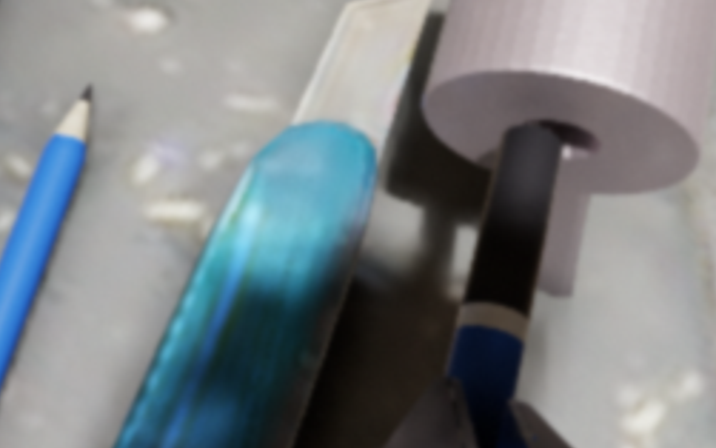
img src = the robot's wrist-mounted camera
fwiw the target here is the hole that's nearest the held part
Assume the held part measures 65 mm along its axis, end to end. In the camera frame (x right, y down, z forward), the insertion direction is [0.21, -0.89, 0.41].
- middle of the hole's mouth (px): (558, 139)
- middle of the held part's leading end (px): (534, 132)
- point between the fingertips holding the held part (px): (470, 405)
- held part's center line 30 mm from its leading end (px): (481, 376)
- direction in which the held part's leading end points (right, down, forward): [0.20, -0.82, 0.53]
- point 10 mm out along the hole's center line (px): (543, 213)
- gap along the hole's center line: 2.6 mm
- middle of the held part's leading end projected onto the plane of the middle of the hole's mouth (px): (539, 112)
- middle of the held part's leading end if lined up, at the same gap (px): (554, 158)
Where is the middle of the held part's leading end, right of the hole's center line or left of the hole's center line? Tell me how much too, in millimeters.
left, 3.0 mm
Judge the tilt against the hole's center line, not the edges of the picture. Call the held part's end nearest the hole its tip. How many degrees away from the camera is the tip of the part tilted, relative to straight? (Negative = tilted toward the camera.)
7.7°
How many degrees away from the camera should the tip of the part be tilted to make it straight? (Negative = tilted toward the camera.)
-7.7°
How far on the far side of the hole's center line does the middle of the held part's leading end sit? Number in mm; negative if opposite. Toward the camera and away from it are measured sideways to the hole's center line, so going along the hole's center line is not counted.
-6.6
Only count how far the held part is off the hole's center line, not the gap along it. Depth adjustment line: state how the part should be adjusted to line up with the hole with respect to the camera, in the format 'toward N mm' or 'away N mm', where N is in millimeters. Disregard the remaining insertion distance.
away 6.6 mm
